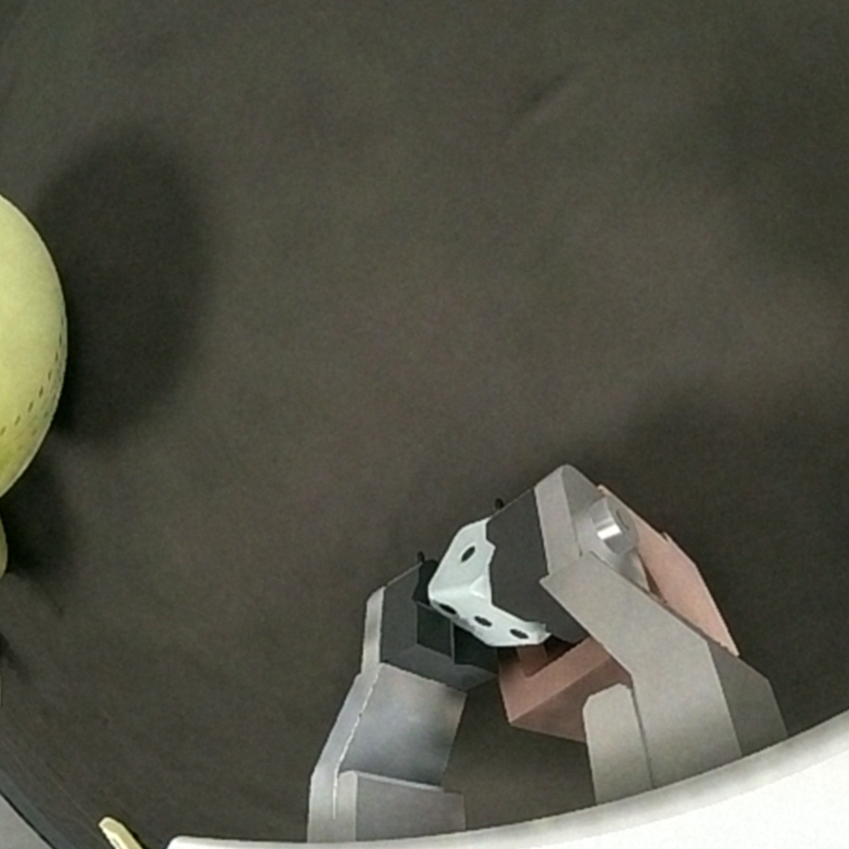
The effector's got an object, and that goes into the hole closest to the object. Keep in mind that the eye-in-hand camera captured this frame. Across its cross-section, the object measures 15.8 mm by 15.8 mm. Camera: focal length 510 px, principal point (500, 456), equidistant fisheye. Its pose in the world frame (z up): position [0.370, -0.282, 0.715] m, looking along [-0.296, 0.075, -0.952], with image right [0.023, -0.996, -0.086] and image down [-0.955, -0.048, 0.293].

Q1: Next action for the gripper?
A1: Tilt the object's back end 10.3 deg down in the image and 10.0 deg closer to the camera, pivoting on its leading end. Turn it 33.4 deg counterclockwise, as seen from its back end. Then push it straight in.
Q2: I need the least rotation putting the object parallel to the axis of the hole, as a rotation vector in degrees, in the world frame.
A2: [9, -10, 3]
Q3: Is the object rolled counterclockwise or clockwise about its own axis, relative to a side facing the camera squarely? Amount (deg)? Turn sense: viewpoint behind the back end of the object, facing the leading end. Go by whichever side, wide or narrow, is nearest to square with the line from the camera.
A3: 30.4 deg counterclockwise
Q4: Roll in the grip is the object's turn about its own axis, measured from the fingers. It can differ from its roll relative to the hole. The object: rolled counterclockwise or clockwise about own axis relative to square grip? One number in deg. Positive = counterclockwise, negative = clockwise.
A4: -22.7
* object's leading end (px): (533, 607)
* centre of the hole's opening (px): (548, 618)
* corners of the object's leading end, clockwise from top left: (518, 576), (581, 563), (551, 646), (486, 649)
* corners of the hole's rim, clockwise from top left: (505, 608), (569, 557), (601, 628), (525, 680)
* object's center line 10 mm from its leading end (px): (492, 574)
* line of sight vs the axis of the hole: 44.2 deg
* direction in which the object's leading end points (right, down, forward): [0.67, 0.66, 0.32]
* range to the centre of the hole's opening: 9.1 cm
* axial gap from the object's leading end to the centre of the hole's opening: 5 mm
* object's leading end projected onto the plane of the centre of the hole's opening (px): (551, 616)
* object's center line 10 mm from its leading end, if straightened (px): (492, 586)
